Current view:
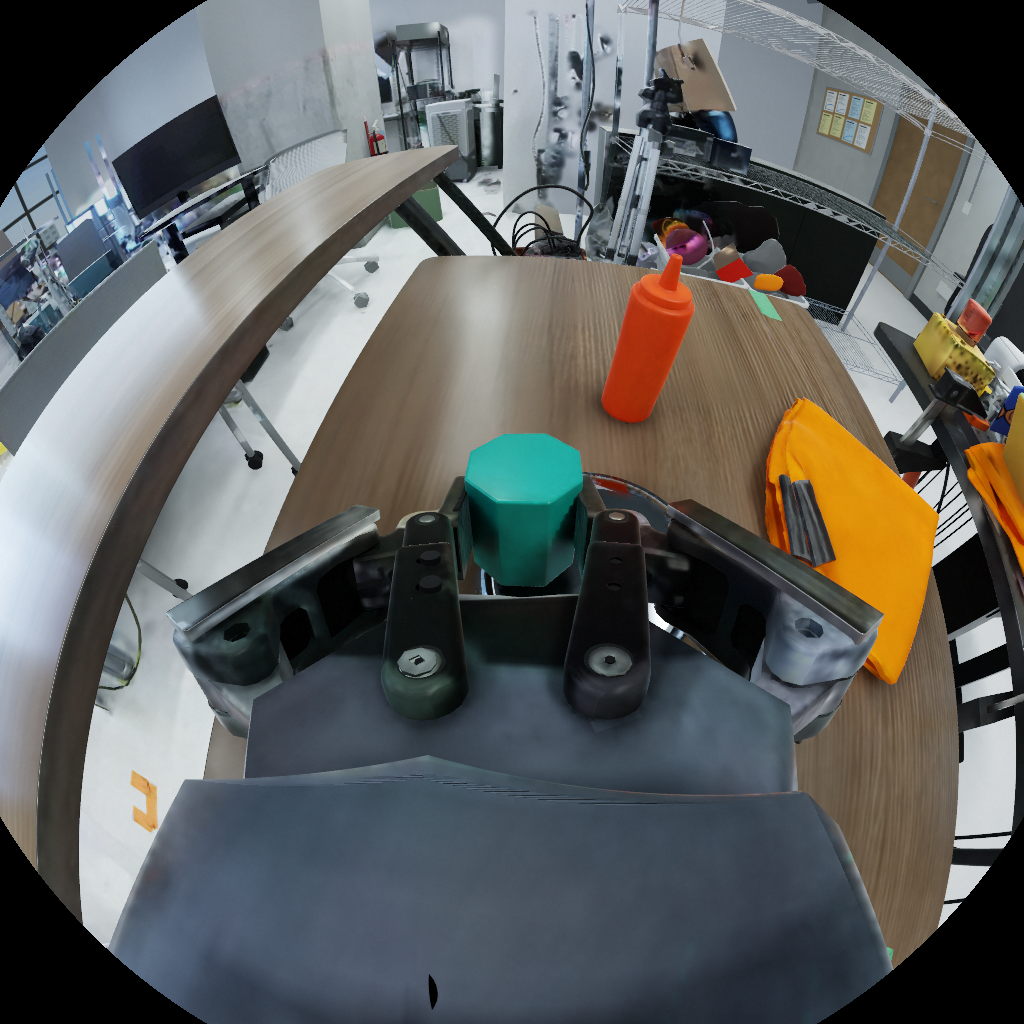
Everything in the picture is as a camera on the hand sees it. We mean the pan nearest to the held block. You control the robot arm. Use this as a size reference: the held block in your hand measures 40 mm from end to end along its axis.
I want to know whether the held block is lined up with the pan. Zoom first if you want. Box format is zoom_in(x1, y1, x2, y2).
zoom_in(250, 210, 770, 730)
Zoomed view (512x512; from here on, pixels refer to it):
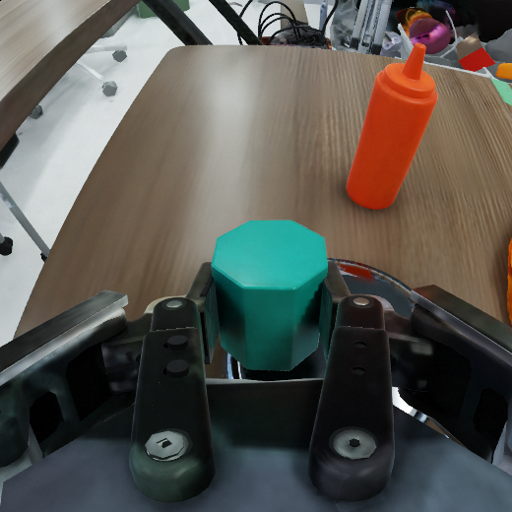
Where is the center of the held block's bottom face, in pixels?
(270, 332)
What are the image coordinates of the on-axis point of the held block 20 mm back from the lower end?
(270, 294)
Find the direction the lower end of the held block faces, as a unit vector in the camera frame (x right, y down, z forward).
[0.02, 0.74, 0.68]
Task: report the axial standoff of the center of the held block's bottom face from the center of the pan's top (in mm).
18.7 mm
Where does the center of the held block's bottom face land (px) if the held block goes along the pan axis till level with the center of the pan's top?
(270, 351)
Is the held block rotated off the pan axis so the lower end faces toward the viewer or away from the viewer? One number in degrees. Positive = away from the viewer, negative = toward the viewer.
-15.4
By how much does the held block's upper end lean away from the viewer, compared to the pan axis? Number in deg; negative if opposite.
+15.4
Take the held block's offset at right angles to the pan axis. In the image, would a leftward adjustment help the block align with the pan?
No
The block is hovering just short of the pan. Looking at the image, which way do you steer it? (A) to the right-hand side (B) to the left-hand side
A
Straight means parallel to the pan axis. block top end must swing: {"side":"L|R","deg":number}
{"side":"R","deg":4.1}
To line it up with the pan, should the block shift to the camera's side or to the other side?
the other side
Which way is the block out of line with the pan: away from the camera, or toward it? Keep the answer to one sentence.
It is out of line toward the camera.
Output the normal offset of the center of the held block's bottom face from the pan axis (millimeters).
31.4 mm
